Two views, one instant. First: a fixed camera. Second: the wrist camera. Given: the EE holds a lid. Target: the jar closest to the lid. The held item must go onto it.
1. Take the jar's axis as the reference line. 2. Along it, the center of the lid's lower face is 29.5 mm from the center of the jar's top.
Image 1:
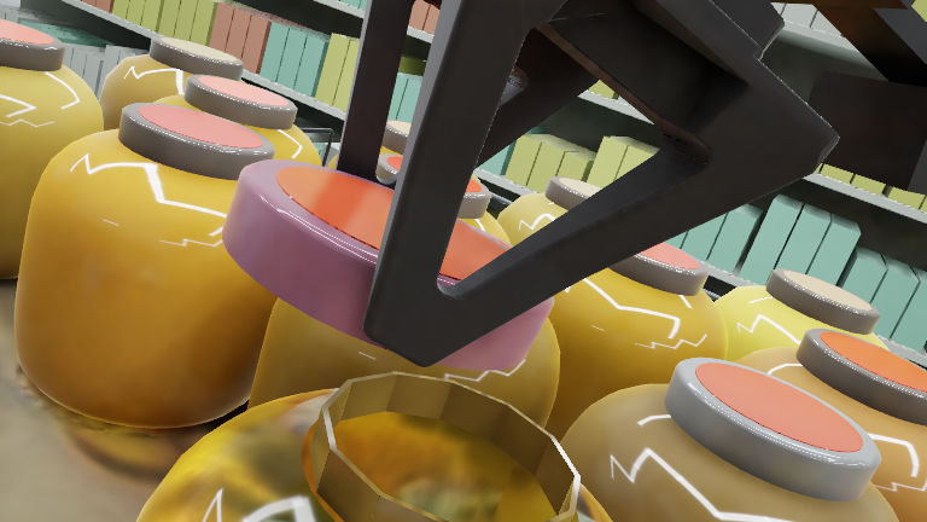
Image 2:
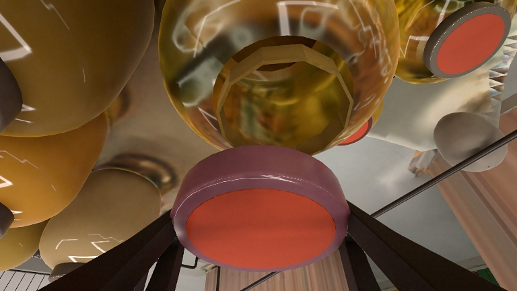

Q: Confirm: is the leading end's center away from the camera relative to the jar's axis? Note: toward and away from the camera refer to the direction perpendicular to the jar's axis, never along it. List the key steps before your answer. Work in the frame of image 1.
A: Image 1: leading end at (381, 284), jar at (453, 442)
Image 2: leading end at (260, 205), jar at (284, 121)
Let g be the gap along the axis, d the offset away from image 1's camera, and s the offset to the right in image 1
s ≈ -27.0 mm
In image 1 it looks 26.5 mm out along the axis: 0.87 g + 0.49 d + 0.04 s = 26.5
In image 2 it looks -16.2 mm across the axis (right is positive): -0.88 d + 0.47 s = -16.2
Solving: g = 29.5 mm, d = 4.0 mm
Answer: yes
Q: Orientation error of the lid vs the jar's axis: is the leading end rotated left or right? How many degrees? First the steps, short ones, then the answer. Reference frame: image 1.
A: Leading end at (381, 284)
10 mm back along its center line: (398, 244)
If it were straight, that would be at (394, 243)
The difference has a component of 4.3 px right
At about 4.54 px/mm, that's 4.3 / 4.54 = 0.9 mm
Its back end leans asin(0.9 / 10) = 5° that way, so its leading end points left
Answer: 5 degrees left
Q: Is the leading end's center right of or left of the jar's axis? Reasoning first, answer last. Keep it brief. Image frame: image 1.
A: Leading end at (381, 284), jar at (453, 442)
Gap along the axis ≈ 29.5 mm
Pushed straight on, it lands at (346, 397)
Its miss has a component of 116.1 px left
Scale that way ≈ 4.3 px/mm
Offset = 116.1 / 4.3 = 27.0 mm
Answer: left
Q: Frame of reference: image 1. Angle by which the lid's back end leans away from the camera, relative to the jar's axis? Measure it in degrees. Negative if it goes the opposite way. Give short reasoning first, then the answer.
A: Leading end at (381, 284)
10 mm back along its center line: (398, 244)
If it were straight, that would be at (394, 243)
The difference has a component of 0.9 px away from the camera
At about 1.38 px/mm, that's 0.9 / 1.38 = 0.7 mm
Its back end leans asin(0.7 / 10) = 4° that way, so its leading end points toward the camera
Answer: 4
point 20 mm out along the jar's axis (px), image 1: (480, 366)
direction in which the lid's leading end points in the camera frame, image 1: [-0.40, 0.89, 0.22]
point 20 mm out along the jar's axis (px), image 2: (289, 153)
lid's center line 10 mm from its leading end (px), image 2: (260, 225)
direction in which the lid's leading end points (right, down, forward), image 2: [0.01, -0.64, 0.76]
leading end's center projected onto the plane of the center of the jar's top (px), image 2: (258, 156)
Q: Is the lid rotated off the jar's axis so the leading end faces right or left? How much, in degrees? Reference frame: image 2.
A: 1 degree right
